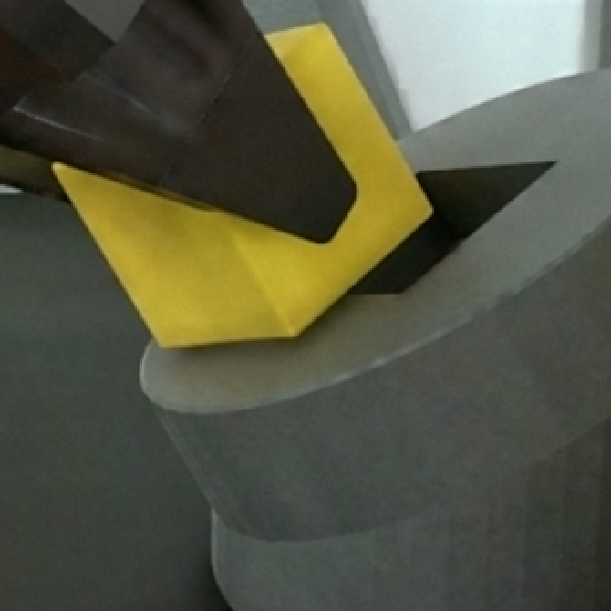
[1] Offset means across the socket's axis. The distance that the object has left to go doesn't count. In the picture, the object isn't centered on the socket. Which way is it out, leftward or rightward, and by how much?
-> Leftward, 19.3 mm

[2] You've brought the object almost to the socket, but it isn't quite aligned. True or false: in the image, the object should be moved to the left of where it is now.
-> False
